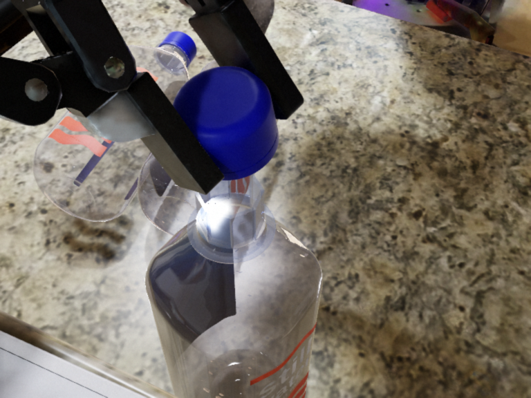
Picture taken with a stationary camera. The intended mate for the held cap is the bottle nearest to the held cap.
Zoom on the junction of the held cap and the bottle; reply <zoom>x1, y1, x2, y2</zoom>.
<zoom>120, 70, 330, 280</zoom>
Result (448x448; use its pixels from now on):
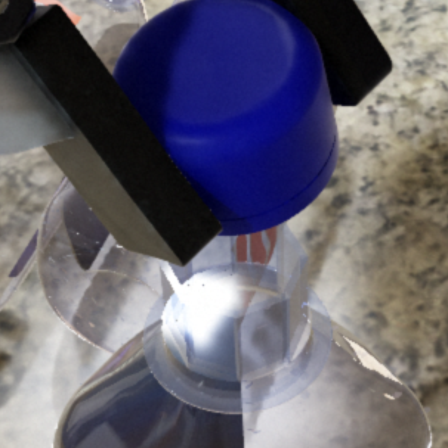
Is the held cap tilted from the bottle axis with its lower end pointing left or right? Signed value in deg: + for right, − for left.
+10
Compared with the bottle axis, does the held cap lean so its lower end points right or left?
right
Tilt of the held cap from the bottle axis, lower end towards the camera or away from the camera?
away
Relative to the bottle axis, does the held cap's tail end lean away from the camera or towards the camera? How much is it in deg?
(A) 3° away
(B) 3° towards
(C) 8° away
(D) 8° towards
D
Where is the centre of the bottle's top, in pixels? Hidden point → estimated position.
x=233, y=260
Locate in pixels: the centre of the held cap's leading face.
x=240, y=154
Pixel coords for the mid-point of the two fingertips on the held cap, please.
x=260, y=163
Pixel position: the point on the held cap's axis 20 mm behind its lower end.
x=210, y=63
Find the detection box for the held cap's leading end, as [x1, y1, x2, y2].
[143, 77, 339, 237]
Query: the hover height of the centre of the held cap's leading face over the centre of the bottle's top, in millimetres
24.4 mm
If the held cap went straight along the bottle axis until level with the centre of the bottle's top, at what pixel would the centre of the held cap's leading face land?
x=245, y=263
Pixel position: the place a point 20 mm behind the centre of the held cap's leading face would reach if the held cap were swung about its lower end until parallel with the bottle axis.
x=236, y=47
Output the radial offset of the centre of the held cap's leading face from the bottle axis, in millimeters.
2.0 mm
